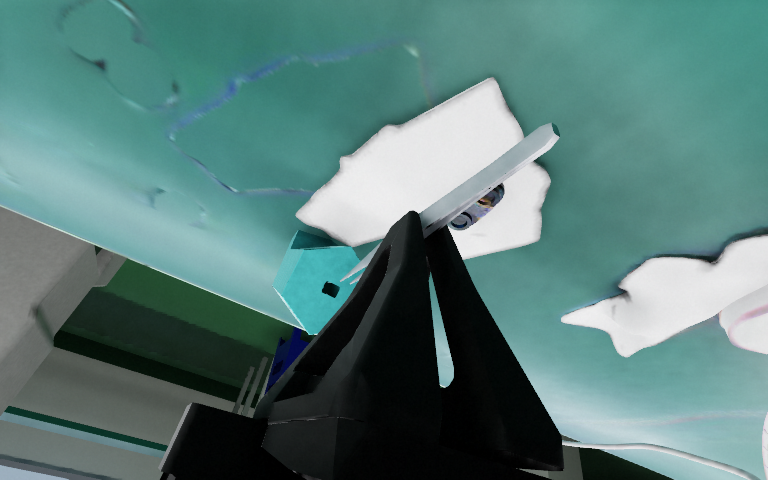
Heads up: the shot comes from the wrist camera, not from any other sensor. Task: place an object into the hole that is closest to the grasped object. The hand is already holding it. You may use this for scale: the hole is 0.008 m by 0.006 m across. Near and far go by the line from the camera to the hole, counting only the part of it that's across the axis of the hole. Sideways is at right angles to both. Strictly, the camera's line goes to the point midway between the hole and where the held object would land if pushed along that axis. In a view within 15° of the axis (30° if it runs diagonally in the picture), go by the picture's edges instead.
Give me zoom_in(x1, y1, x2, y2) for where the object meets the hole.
zoom_in(290, 250, 390, 350)
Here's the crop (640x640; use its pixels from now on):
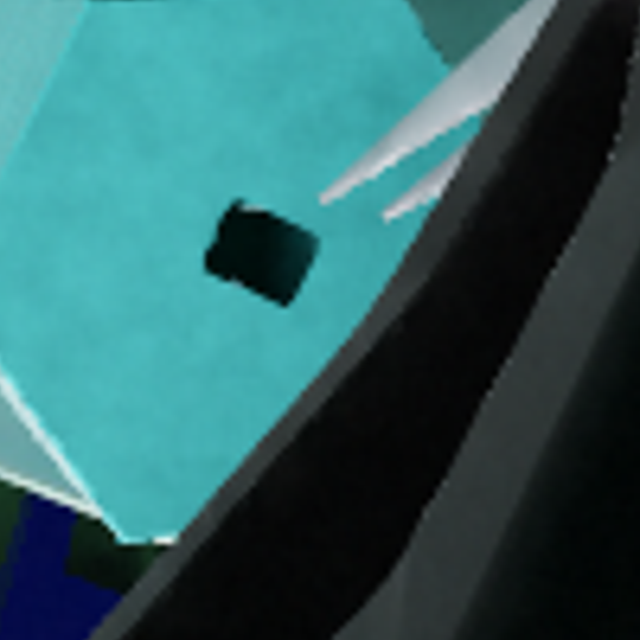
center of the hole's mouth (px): x=261, y=253
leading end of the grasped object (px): x=354, y=207
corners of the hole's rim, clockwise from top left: x=232, y=195, x=325, y=238, x=291, y=310, x=197, y=268
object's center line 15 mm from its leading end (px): x=449, y=138
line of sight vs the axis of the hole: 15 degrees
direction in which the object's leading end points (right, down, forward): [-0.53, 0.41, 0.74]
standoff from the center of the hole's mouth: 2.9 mm
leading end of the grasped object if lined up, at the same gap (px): x=271, y=257
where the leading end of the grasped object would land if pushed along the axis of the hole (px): x=343, y=204
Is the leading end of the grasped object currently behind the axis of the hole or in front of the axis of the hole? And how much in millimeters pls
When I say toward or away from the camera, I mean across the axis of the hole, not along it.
behind, 4.6 mm
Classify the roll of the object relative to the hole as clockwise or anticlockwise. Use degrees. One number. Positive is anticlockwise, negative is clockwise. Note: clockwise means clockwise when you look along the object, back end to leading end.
10
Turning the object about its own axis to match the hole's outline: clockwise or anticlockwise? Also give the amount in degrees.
clockwise, 10 degrees
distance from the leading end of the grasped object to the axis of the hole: 7.2 mm
